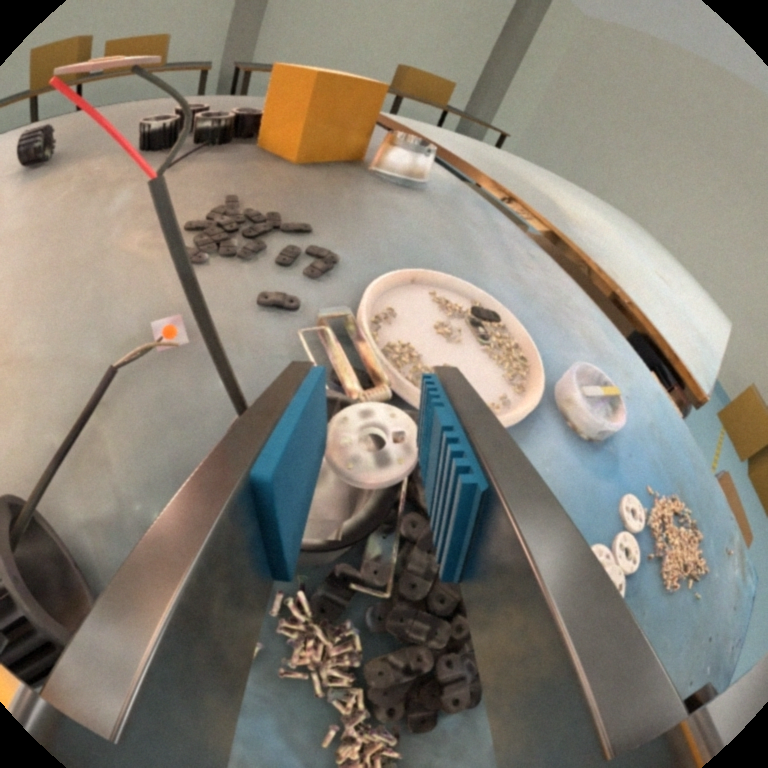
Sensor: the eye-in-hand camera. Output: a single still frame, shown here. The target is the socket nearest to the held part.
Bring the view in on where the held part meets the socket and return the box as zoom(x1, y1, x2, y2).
zoom(150, 310, 550, 710)
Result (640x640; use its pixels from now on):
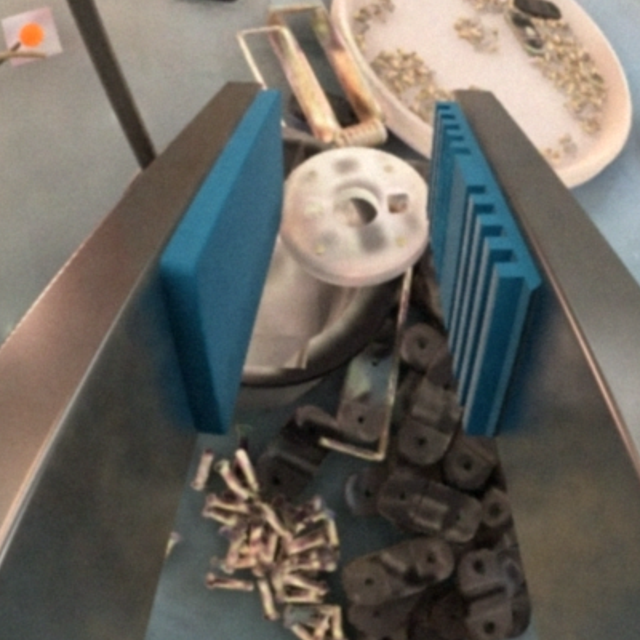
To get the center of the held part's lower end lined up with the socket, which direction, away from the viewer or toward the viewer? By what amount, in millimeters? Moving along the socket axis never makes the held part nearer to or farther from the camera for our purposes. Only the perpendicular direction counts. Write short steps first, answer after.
Leading end at [355, 216], socket at [260, 240]
Gap along the axis ≈ 8.2 mm
Pushed straight in, it lands at [342, 236]
Its miss has a component of 38.4 px away from the viewer
Scale that way ≈ 5.09 px/mm
Offset = 38.4 / 5.09 = 7.5 mm
Answer: Toward, 7.5 mm
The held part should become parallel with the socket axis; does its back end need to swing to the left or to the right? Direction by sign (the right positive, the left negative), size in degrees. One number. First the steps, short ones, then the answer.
Leading end at [355, 216]
10 mm back along its center line: [355, 180]
If it were straight, that would be at [373, 186]
The difference has a component of 18.3 px to the left
At about 6.64 px/mm, that's 18.3 / 6.64 = 2.8 mm
Its back end leans asin(2.8 / 10) = 16° that way, so its leading end points to the right
Answer: 16
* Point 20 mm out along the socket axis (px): [279, 182]
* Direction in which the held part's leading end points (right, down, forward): [-0.04, 0.68, 0.74]
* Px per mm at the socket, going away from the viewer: 5.3
